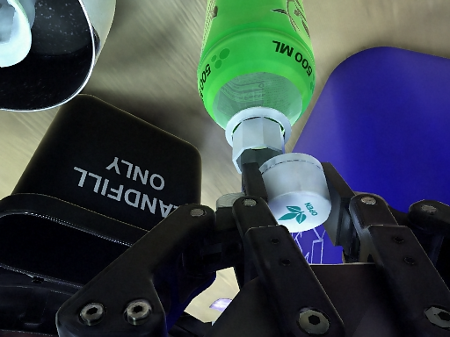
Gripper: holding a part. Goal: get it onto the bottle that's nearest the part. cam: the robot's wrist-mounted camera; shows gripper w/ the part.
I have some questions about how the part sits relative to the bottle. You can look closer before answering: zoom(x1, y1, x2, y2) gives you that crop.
zoom(200, 80, 390, 270)
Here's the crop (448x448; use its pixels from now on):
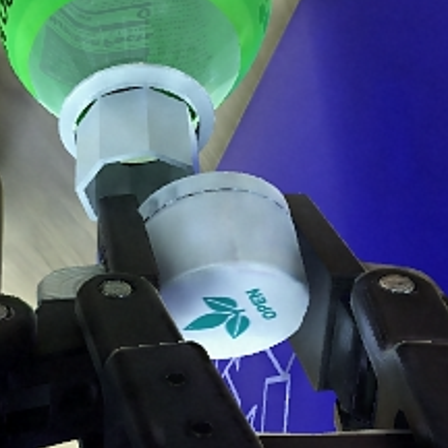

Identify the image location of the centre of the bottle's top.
(139, 193)

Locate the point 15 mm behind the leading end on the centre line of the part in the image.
(220, 289)

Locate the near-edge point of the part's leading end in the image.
(206, 170)

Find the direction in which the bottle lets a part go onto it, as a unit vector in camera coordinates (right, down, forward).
[0.03, -0.76, 0.64]

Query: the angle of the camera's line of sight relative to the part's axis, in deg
50.6

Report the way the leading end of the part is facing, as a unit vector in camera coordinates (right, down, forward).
[-0.03, -0.75, 0.66]

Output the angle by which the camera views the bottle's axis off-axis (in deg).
48.9

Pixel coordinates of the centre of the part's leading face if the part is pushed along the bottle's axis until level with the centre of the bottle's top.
(205, 197)

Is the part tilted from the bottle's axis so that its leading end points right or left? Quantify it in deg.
3.4° left

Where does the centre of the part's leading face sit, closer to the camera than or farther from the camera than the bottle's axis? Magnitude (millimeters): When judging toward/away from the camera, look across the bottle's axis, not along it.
2.6 mm farther

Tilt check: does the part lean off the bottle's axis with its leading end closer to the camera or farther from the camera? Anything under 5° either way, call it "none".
none

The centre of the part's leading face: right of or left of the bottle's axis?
Right

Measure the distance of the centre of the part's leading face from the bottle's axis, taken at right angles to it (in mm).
12.8

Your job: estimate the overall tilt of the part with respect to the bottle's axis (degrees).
3.5
